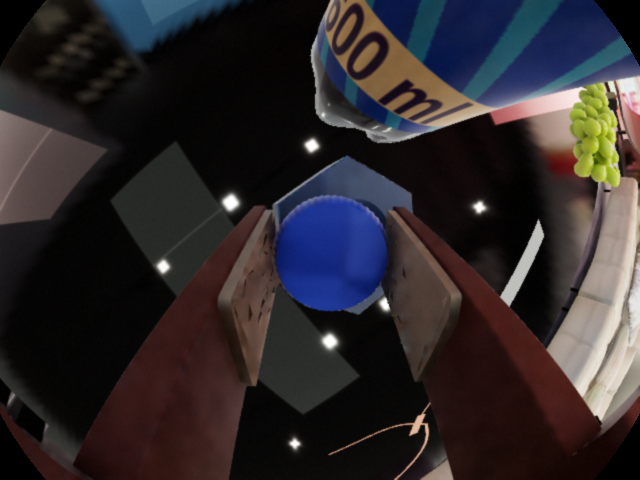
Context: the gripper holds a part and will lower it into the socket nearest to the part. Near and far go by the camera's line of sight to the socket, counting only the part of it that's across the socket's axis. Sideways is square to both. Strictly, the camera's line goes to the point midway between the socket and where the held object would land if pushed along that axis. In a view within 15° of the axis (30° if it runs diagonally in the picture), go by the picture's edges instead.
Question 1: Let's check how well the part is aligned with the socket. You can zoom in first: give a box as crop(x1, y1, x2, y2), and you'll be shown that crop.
crop(170, 140, 410, 380)
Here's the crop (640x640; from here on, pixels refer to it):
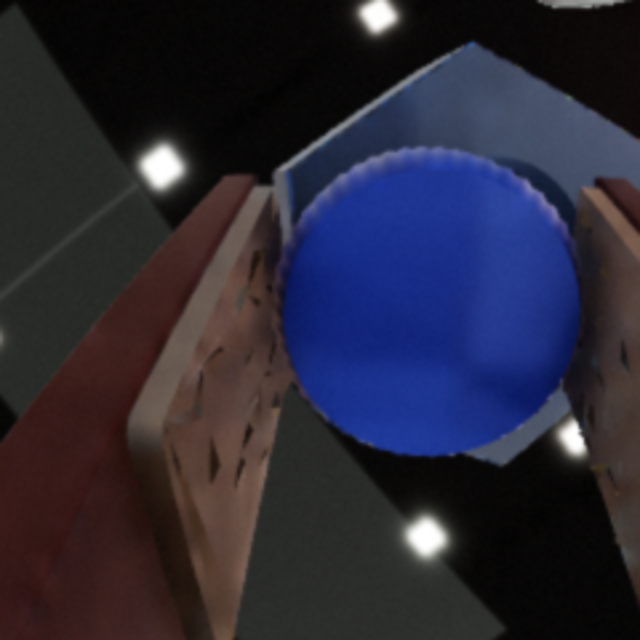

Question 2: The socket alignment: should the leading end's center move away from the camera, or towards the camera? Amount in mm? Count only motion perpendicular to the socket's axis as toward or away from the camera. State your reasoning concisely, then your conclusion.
Leading end at x=423, y=281, socket at x=493, y=264
Gap along the axis ≈ 16.7 mm
Pushed straight in, it lands at x=388, y=263
Its miss has a component of 97.4 px towards the camera
Scale that way ≈ 6.74 px/mm
Offset = 97.4 / 6.74 = 14.5 mm
Answer: Away, 14.5 mm

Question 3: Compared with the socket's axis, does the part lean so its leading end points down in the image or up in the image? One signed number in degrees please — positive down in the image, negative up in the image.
-9

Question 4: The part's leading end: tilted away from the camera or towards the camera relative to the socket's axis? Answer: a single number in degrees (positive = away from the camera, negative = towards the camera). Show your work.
Leading end at x=423, y=281
10 mm back along its center line: x=429, y=304
If it were straight, that would be at x=452, y=297
The difference has a component of 17.7 px towards the camera
At about 9.5 px/mm, that's 17.7 / 9.5 = 1.9 mm
Its tail end leans asin(1.9 / 10) = 11° that way, so its leading end points away from the camera
Answer: 11
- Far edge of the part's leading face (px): x=541, y=332
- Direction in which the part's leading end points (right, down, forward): [-0.02, -0.20, 0.98]
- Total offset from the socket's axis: 15.4 mm
